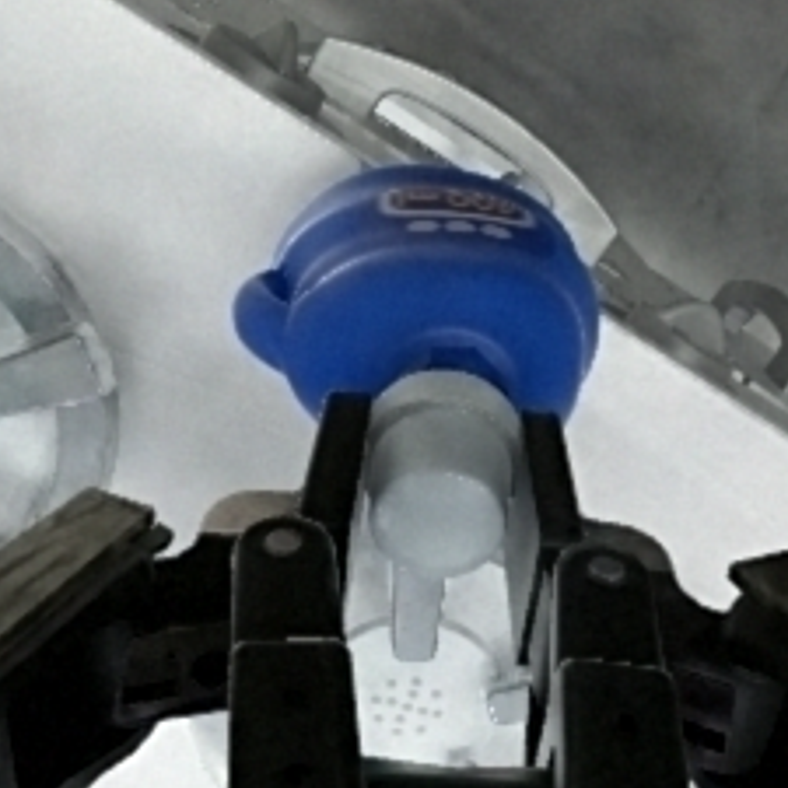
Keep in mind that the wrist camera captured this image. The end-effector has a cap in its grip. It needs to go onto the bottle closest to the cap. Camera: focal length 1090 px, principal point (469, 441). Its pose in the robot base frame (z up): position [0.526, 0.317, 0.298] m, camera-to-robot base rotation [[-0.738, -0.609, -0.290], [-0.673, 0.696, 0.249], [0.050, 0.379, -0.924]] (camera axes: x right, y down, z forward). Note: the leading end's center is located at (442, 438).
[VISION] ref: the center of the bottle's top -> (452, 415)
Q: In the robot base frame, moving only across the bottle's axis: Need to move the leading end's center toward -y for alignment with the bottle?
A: yes
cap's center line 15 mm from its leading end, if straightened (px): (445, 477)

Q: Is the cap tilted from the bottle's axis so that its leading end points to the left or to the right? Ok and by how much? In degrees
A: 5° right

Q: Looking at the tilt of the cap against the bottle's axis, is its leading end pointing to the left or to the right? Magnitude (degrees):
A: 5° right
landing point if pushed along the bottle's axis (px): (441, 417)
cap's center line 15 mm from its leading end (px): (439, 492)
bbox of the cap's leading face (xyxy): [364, 368, 522, 503]

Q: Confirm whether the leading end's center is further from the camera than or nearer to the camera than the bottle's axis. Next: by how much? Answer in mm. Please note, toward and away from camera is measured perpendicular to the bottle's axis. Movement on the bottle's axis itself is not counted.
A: 0.2 mm further

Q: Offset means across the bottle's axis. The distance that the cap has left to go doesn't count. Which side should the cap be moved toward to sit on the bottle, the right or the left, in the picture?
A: right

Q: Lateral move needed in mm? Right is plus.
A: 1.9 mm

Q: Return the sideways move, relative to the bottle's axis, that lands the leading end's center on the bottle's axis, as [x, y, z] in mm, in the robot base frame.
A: [-1.2, -1.5, 0.0]

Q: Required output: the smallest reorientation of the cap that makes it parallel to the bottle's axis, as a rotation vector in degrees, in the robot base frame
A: [10, 4, 0]

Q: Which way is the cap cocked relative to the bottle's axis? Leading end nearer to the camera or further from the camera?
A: nearer
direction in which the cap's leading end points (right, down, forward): [0.02, -0.53, 0.85]
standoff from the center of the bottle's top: 9.1 mm
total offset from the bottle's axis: 1.9 mm
